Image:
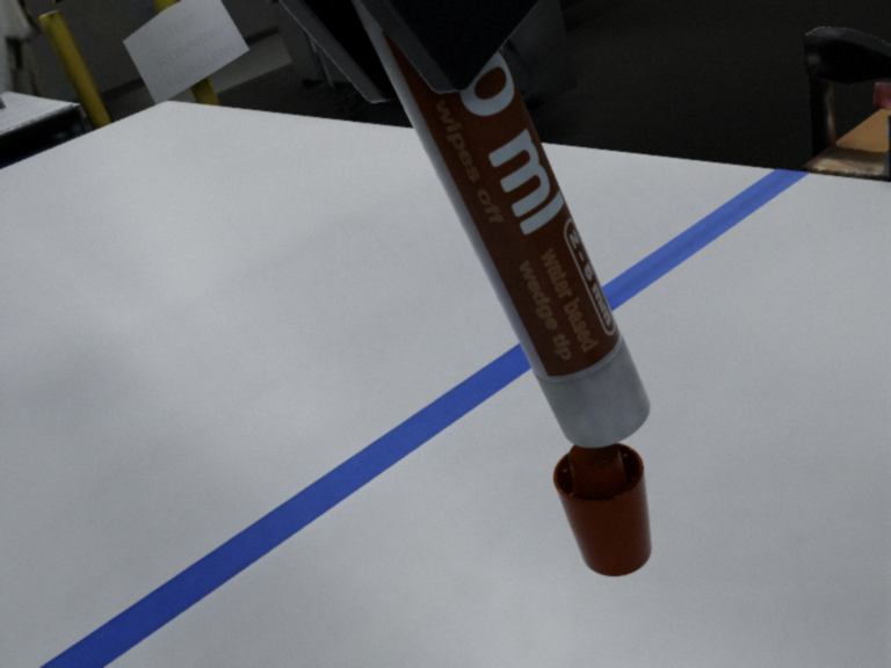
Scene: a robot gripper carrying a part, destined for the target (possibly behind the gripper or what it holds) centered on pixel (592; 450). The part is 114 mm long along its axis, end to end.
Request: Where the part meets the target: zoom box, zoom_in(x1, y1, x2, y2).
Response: zoom_in(480, 250, 780, 550)
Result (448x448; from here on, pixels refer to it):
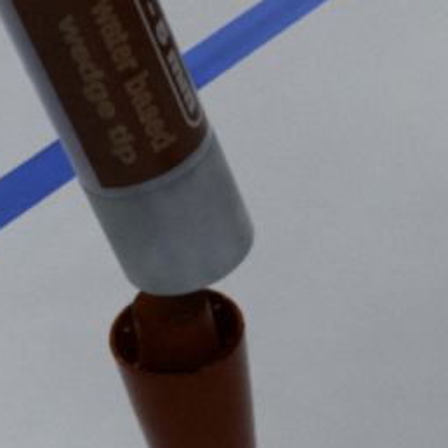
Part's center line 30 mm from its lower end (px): (101, 58)
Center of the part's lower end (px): (188, 249)
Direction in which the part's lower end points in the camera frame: [0.43, 0.79, 0.44]
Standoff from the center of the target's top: 7.7 mm
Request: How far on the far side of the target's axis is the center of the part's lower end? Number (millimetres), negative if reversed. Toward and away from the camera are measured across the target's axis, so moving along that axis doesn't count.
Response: -0.4
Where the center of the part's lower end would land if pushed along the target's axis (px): (198, 295)
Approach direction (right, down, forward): [0.27, 0.83, 0.49]
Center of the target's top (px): (168, 299)
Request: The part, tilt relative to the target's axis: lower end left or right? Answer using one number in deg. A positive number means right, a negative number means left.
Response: 9.4
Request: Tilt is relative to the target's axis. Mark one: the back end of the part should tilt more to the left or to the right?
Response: right
